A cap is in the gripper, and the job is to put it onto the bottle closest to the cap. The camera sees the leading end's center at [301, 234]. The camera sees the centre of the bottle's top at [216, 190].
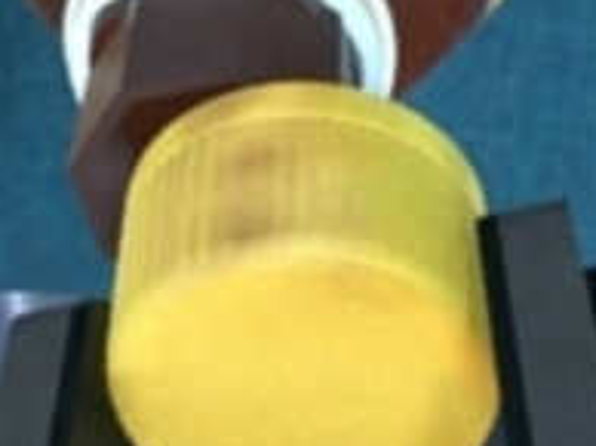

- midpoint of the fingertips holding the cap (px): [318, 399]
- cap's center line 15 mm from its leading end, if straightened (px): [298, 362]
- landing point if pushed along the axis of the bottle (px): [302, 209]

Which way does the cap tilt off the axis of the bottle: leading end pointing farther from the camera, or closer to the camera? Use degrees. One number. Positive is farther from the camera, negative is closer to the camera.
0

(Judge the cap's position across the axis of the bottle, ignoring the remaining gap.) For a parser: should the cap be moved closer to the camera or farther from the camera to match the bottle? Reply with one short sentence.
It should be moved closer to the camera.

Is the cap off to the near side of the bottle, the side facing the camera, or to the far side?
far
